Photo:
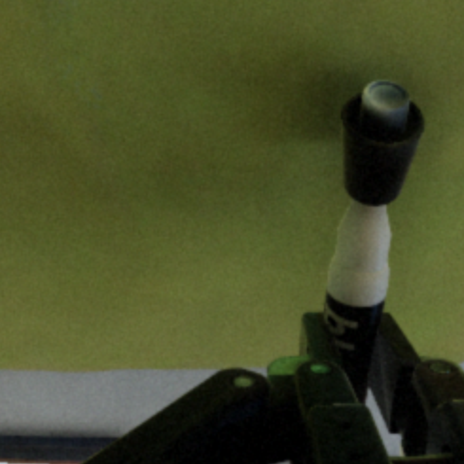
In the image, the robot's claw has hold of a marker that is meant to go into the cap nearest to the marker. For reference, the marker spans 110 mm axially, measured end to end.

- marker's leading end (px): (369, 197)
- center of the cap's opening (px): (372, 182)
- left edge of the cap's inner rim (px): (344, 177)
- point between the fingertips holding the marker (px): (345, 339)
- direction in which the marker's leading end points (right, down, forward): [0.03, -0.81, -0.59]
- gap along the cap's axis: 3.5 mm
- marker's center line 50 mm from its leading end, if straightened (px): (352, 290)
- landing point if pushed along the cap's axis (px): (370, 189)

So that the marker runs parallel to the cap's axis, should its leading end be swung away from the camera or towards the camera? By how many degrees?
towards, 28°

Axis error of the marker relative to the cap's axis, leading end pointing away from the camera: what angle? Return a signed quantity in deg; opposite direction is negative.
28

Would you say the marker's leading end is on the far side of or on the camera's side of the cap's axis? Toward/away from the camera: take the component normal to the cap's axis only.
camera's side
